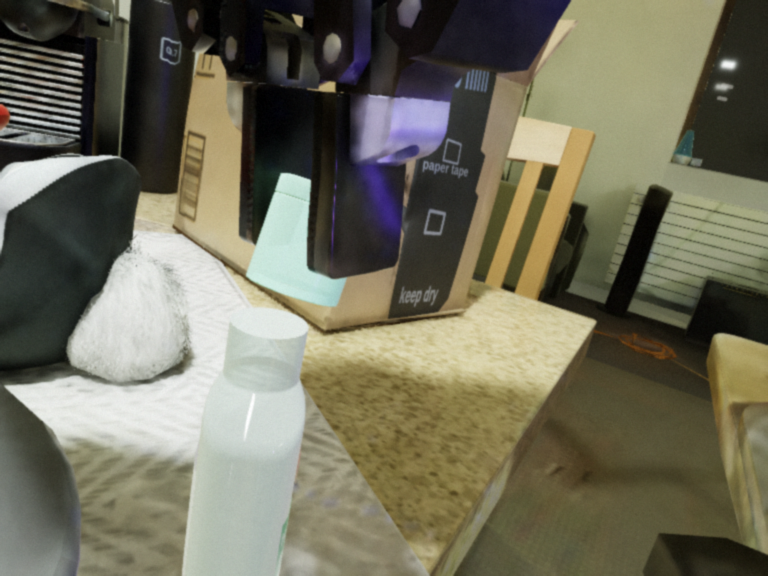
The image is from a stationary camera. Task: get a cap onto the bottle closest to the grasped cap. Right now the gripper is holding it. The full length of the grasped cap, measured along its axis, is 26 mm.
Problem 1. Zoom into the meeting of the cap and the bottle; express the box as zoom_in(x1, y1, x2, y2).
zoom_in(200, 180, 400, 380)
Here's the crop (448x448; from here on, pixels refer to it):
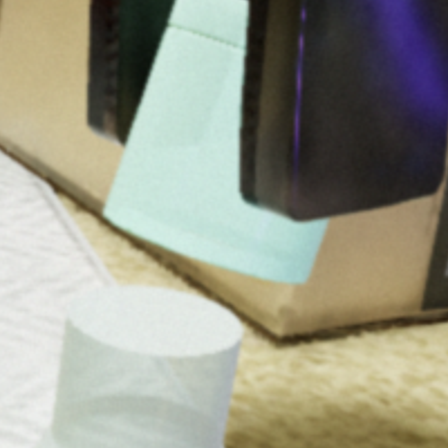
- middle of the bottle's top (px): (156, 318)
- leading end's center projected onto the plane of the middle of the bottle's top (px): (198, 296)
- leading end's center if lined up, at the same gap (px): (164, 269)
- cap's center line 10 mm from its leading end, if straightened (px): (220, 159)
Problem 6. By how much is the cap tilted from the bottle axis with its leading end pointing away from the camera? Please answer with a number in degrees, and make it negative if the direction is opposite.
-12
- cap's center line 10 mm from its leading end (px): (236, 160)
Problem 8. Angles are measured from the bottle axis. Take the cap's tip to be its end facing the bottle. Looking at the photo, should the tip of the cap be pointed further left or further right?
It should be pointed further right.
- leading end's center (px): (205, 249)
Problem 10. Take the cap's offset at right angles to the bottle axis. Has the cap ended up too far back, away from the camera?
Yes
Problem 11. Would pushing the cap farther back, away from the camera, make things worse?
Yes
